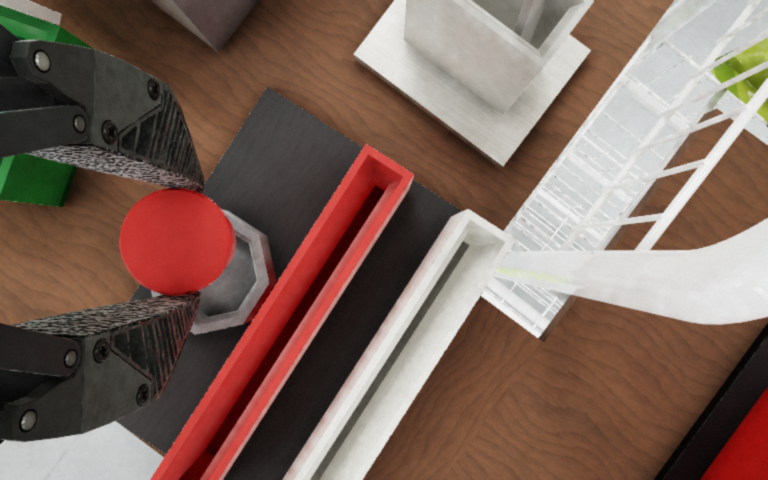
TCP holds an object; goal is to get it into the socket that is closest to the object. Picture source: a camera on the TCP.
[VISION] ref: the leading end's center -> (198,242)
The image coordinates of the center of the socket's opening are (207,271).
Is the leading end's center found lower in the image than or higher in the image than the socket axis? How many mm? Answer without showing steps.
13.3 mm higher

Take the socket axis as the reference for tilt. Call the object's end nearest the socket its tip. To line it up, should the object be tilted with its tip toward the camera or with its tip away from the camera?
Tilt it 6.5° with its tip toward the camera.

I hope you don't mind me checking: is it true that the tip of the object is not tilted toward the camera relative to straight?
Yes
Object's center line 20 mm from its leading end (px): (185,241)
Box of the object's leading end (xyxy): [160, 205, 236, 279]
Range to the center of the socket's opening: 24.8 cm
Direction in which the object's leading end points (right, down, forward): [-0.10, 0.01, 0.99]
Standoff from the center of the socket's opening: 10.9 mm
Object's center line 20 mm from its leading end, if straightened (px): (179,241)
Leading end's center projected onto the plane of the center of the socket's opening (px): (207,242)
